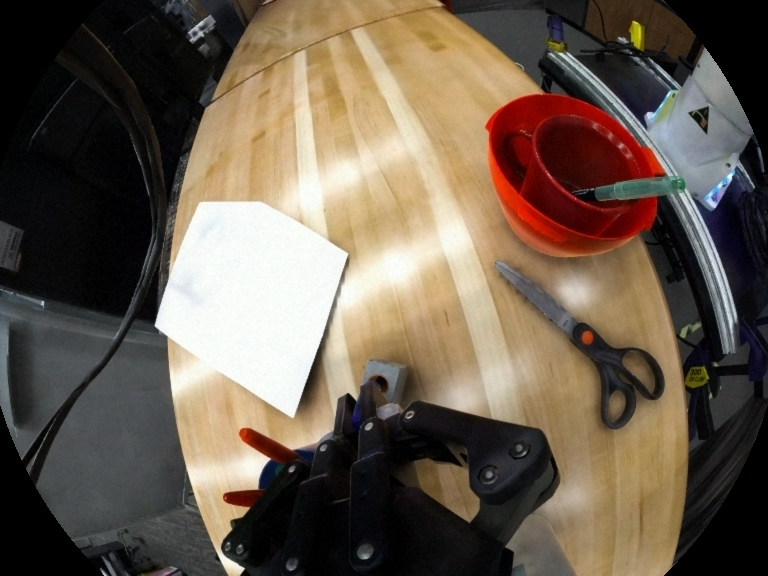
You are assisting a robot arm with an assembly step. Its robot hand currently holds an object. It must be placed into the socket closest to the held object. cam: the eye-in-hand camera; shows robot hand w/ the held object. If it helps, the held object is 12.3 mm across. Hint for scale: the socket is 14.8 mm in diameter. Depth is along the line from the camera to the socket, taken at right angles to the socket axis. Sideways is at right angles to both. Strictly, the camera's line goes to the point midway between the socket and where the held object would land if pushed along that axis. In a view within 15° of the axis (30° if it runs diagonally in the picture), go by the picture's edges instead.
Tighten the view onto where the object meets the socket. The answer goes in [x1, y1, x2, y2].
[330, 340, 430, 440]
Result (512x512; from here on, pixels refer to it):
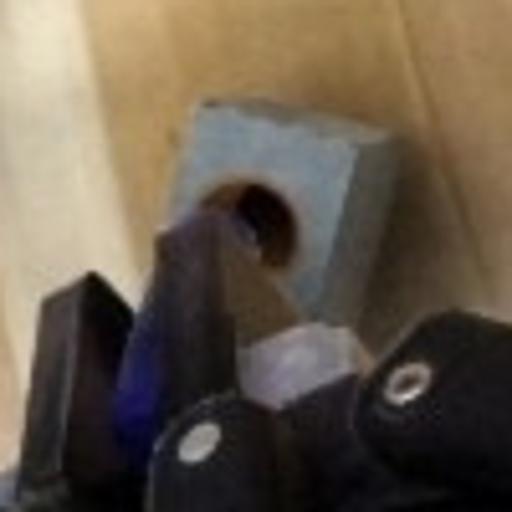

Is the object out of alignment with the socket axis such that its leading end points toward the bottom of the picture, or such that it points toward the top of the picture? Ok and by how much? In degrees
Can't tell exactly from this view: somewhere between 40° up and 5° down. A closer look or another angle would help.

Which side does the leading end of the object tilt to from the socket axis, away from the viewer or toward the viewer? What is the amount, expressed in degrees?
Unclear from this view: somewhere between 8° toward and 37° away. A closer look or another angle would help.
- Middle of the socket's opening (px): (243, 234)
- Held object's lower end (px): (209, 250)
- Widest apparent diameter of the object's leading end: 98 px
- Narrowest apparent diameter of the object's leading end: 86 px
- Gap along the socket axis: 15.8 mm
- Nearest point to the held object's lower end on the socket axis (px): (208, 245)
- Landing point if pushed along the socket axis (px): (244, 238)
